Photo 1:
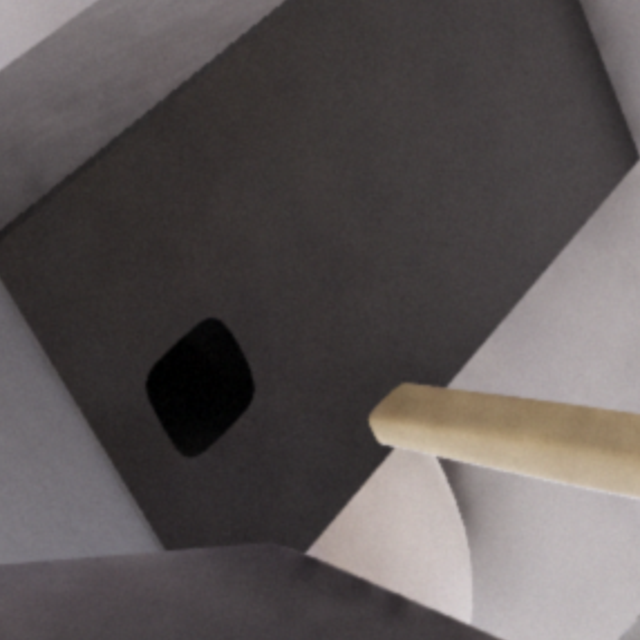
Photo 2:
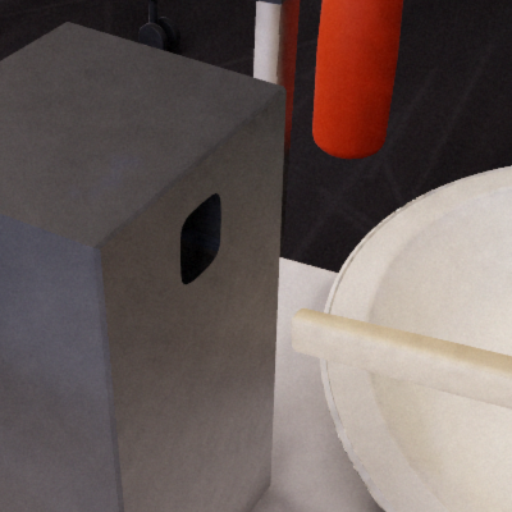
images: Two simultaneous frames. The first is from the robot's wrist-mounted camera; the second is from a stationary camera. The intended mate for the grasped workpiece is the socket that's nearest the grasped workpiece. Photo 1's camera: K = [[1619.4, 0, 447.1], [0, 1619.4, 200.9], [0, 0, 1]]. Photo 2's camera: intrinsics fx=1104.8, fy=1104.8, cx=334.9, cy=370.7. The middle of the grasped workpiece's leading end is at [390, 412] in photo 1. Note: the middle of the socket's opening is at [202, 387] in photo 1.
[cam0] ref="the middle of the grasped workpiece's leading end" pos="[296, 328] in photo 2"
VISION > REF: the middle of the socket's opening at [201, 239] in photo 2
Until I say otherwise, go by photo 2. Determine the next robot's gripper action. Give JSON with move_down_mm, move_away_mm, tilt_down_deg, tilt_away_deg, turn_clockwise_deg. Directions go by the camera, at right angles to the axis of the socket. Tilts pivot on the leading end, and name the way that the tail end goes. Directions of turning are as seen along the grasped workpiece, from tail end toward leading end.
{"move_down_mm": -6.4, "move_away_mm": 0.8, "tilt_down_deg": 6, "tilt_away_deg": 2, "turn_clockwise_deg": 0}
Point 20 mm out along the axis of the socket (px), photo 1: [370, 404]
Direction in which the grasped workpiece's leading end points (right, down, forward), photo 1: [-0.68, -0.02, 0.73]
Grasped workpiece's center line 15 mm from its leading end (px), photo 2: [411, 357]
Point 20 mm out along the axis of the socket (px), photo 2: [342, 289]
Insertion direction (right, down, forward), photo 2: [-0.89, -0.34, 0.29]
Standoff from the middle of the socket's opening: 16 mm
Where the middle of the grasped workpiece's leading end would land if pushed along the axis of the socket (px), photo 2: [181, 286]
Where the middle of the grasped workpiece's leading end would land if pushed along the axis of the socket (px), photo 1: [256, 398]
